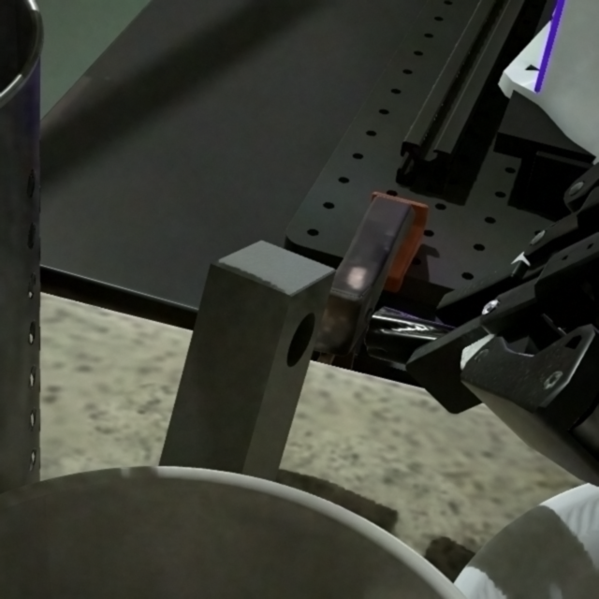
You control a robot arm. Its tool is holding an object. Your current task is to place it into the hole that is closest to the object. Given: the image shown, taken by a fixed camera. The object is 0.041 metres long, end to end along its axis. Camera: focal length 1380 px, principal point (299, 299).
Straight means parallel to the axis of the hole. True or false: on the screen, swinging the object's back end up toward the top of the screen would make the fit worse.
True

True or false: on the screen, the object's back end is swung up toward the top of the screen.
True

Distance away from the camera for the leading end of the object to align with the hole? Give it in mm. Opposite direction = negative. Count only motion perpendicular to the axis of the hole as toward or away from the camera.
-4

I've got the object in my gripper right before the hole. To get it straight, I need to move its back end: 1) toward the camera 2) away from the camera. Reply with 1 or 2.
2

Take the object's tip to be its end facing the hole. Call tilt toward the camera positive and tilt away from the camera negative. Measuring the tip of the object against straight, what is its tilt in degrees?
-10°

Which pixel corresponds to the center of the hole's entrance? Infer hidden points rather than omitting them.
(301, 339)

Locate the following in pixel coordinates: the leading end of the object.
(374, 330)

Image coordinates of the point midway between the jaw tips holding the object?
(451, 353)

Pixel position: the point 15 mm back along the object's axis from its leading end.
(419, 343)

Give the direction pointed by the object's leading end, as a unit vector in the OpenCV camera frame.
[-0.86, -0.25, 0.44]

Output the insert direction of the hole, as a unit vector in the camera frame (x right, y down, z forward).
[-0.89, -0.36, 0.29]

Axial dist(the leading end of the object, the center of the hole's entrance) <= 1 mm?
no

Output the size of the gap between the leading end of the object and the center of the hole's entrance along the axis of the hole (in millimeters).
19 mm

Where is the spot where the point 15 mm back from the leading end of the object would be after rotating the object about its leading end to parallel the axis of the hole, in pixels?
(420, 348)
